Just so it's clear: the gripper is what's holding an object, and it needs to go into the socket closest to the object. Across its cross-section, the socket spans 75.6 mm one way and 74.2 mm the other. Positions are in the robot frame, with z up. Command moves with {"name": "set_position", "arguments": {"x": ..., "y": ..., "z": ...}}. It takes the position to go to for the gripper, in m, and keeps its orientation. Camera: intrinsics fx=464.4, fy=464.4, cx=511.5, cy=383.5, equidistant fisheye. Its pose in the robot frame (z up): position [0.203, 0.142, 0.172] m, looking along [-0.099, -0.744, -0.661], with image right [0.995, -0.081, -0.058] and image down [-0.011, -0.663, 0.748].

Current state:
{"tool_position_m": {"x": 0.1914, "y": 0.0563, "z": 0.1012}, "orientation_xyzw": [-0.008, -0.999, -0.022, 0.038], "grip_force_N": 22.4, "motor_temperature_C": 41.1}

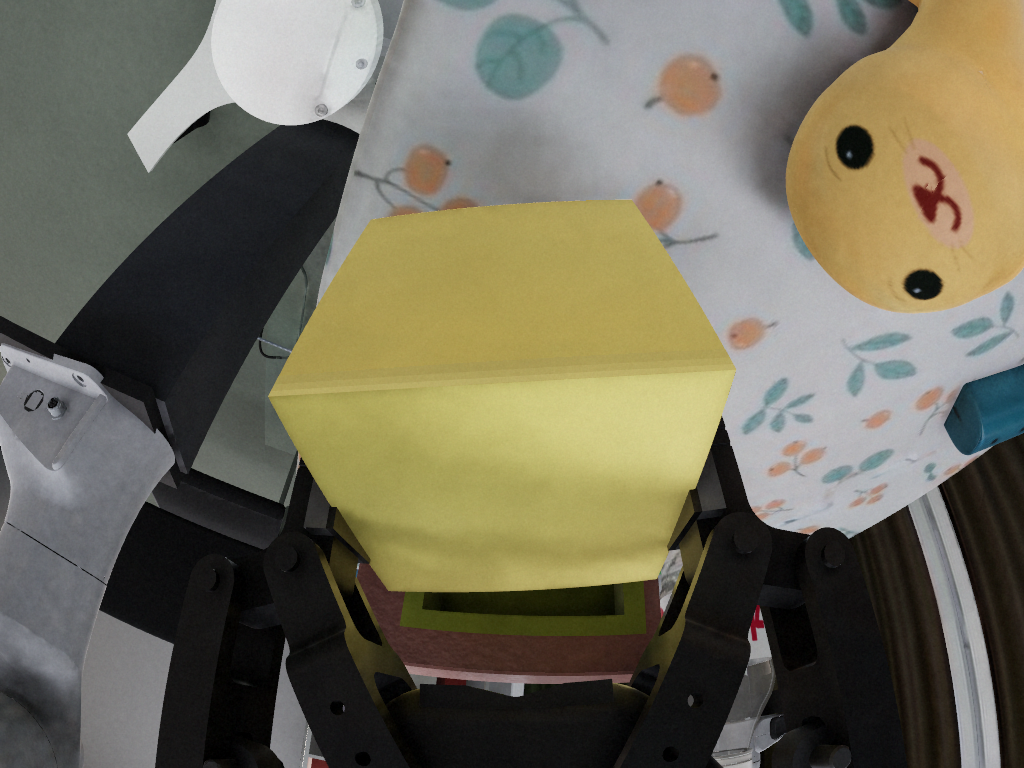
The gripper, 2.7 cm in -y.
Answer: {"name": "set_position", "arguments": {"x": 0.1914, "y": 0.0293, "z": 0.1012}}

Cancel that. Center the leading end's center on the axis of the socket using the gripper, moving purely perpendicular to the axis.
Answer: {"name": "set_position", "arguments": {"x": 0.1903, "y": 0.0563, "z": 0.0920}}
